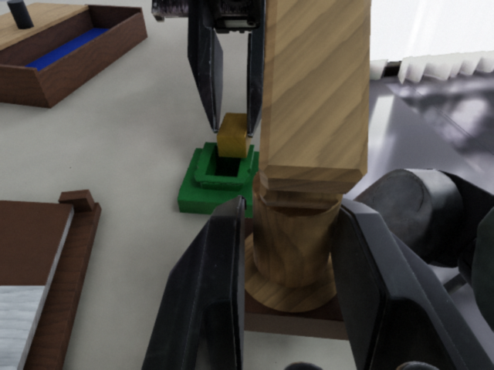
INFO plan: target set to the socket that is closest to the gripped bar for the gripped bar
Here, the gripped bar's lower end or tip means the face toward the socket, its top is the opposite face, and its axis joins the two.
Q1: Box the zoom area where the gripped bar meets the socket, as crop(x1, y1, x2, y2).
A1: crop(170, 100, 280, 210)
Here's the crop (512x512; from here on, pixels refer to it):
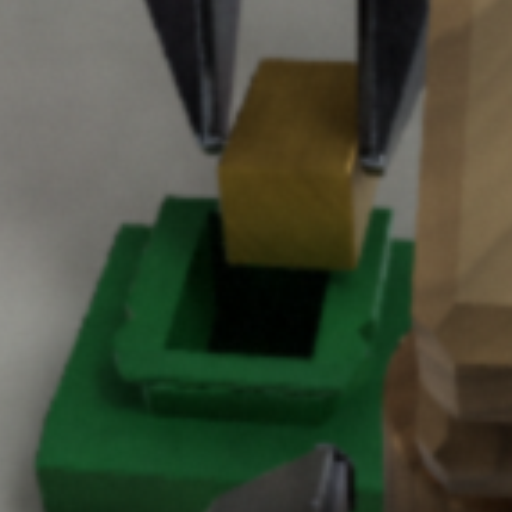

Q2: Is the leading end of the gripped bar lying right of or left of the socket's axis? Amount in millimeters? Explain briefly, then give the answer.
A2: Lower end at x=309, y=210, socket at x=256, y=281
Gap along the axis ≈ 1.9 mm
Pushed straight in, it lands at x=309, y=222
Its miss has a component of 56.9 px right
Scale that way ≈ 8.08 px/mm
Offset = 56.9 / 8.08 = 7.0 mm
=> Right, 7.0 mm

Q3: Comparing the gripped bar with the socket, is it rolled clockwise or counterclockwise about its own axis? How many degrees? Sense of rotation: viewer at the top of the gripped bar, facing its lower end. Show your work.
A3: Across its lower end, its midline runs from x=247, y=206 to x=372, y=213
Matched to the socket, that would run from x=246, y=208 to x=372, y=212
So it's rolled about 2° clockwise
=> Clockwise, 2°

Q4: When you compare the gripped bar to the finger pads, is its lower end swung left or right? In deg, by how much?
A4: 0°

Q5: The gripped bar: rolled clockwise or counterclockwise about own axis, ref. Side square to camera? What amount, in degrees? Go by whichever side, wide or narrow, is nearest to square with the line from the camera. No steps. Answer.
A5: Clockwise, 12°

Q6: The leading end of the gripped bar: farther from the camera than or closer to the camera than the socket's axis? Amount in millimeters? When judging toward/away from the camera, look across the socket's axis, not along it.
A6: Farther, 11.6 mm

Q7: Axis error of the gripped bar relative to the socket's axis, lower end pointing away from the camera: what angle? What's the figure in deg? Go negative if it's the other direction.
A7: -1
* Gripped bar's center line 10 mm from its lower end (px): x=304, y=141
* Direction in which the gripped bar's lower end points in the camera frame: [0.04, 0.76, 0.65]
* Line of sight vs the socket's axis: 53°
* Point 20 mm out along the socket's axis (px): x=245, y=139
